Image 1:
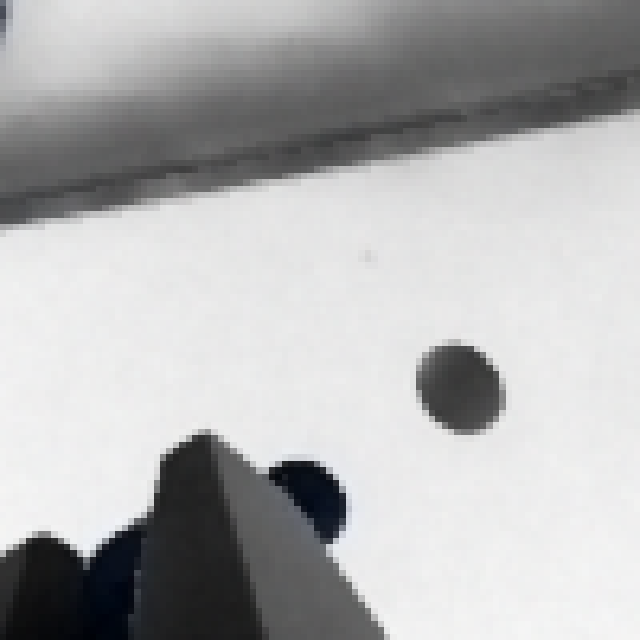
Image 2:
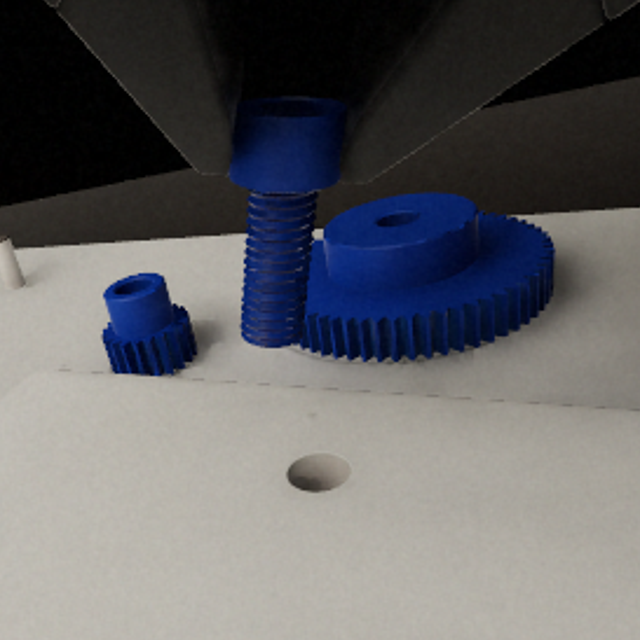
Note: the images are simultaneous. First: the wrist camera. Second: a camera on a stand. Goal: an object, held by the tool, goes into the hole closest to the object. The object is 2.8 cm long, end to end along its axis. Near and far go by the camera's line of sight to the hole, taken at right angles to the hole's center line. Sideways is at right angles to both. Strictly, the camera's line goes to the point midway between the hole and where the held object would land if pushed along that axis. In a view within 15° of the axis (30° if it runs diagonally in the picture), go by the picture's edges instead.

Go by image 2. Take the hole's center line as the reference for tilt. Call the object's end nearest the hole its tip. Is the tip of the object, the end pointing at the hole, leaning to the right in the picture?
No
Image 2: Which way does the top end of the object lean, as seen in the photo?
Right
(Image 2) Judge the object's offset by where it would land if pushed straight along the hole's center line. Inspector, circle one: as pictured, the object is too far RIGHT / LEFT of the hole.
Left
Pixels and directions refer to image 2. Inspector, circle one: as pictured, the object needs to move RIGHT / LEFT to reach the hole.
Right
